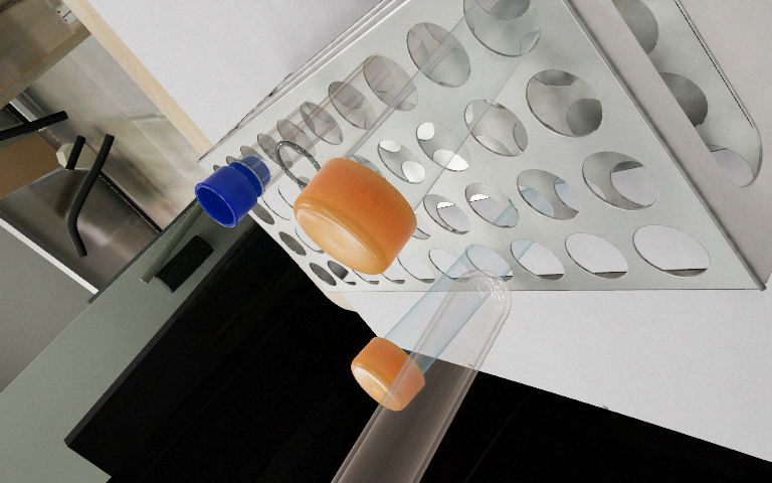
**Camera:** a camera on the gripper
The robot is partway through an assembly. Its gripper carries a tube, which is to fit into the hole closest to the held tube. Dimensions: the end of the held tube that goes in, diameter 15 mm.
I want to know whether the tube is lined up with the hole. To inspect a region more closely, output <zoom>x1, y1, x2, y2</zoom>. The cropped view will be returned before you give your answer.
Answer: <zoom>240, 30, 670, 460</zoom>
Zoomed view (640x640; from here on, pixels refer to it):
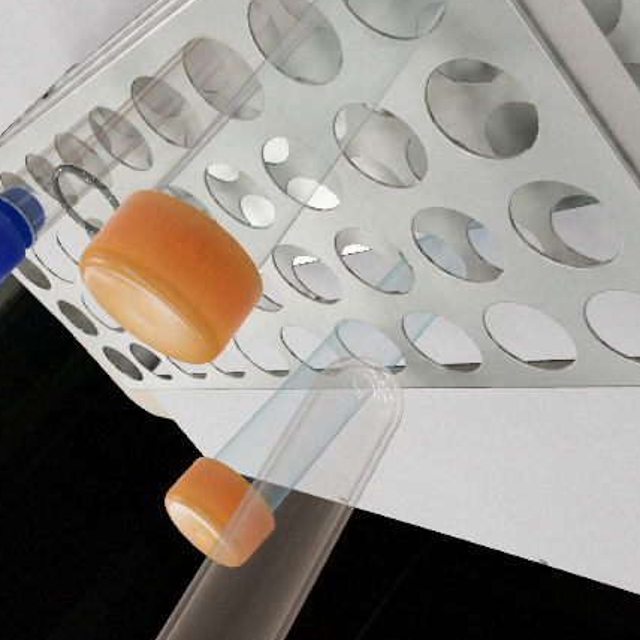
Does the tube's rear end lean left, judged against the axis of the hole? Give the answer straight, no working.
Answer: no
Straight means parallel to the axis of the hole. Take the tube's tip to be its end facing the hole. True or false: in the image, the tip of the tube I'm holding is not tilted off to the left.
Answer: False
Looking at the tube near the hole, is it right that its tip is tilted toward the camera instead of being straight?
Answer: No
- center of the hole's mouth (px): (457, 246)
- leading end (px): (375, 369)
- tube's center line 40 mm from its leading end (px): (260, 570)
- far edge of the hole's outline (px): (441, 270)
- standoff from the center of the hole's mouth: 29.9 mm
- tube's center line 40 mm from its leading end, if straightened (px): (241, 570)
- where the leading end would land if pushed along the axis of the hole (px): (459, 244)
